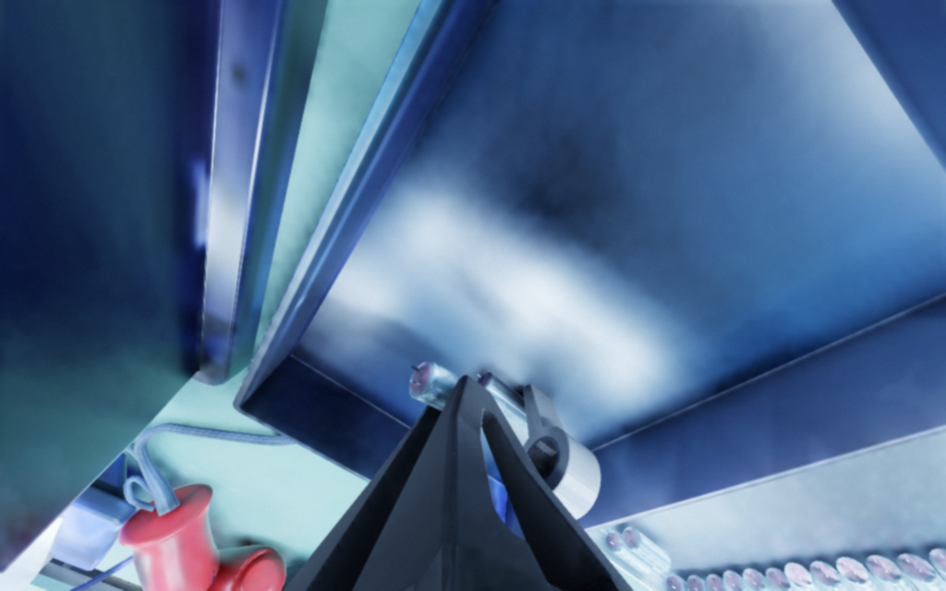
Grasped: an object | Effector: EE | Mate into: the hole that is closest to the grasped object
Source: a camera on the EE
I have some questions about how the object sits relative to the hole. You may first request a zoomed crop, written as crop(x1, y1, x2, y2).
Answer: crop(400, 320, 590, 510)
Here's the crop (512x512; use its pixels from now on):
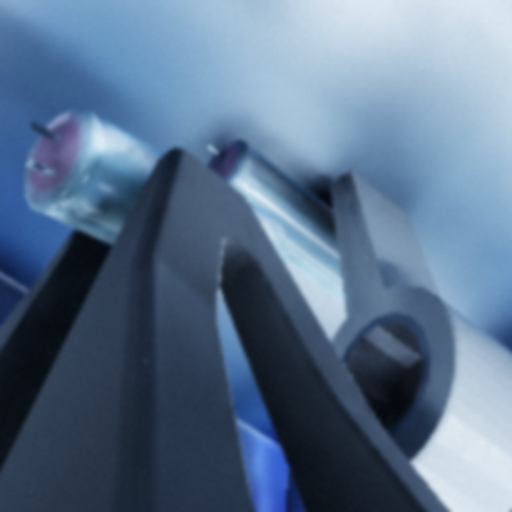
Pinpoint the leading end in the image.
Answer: (255,259)
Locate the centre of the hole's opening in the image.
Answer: (379,376)
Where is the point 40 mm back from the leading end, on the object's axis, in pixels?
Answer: (57,157)
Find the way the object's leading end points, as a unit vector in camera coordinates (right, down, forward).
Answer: [0.66, 0.53, 0.53]
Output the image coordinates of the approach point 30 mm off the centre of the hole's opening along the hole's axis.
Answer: (230,272)
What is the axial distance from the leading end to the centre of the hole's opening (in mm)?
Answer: 23.7 mm
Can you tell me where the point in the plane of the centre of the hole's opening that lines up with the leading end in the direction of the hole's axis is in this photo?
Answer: (365,338)
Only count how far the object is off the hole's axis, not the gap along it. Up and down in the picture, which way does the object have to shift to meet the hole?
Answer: Down
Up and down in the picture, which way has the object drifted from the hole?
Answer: Up
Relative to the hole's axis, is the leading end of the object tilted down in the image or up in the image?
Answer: Up
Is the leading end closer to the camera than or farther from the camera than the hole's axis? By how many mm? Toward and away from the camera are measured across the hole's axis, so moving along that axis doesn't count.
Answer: Farther, 6.9 mm
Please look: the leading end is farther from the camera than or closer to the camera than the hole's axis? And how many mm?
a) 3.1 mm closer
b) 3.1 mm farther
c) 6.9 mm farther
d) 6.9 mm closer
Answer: c
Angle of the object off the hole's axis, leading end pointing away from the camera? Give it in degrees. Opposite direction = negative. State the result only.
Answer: 18
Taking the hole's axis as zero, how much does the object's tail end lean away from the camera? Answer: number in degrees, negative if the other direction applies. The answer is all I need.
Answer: -18
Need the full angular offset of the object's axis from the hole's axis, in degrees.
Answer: 18°
